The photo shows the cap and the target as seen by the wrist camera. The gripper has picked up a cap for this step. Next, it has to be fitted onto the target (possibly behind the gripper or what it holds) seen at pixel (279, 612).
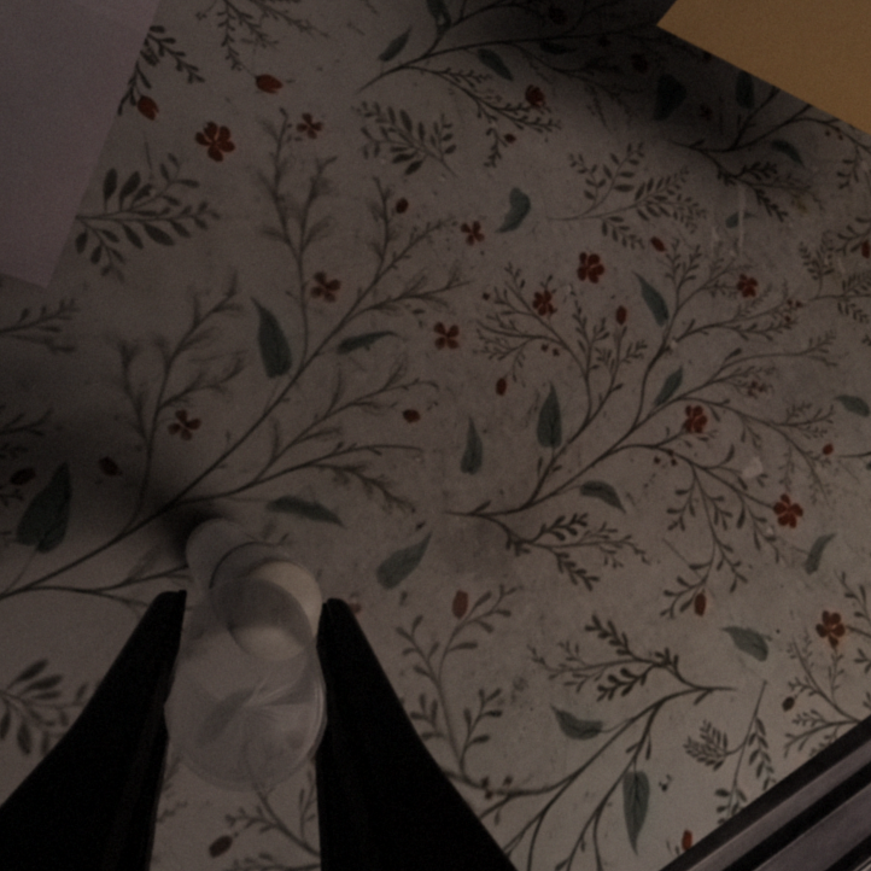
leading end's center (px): (247, 643)
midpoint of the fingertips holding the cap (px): (249, 623)
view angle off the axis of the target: 21 degrees
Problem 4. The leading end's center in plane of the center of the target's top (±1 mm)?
no
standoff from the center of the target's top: 12 mm
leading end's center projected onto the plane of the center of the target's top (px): (235, 625)
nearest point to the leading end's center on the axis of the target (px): (295, 629)
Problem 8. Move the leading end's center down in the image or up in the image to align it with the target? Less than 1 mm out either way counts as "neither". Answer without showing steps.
up
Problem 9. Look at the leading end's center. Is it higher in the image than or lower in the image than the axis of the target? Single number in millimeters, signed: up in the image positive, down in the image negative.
-2
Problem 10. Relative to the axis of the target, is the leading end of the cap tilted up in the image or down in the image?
up
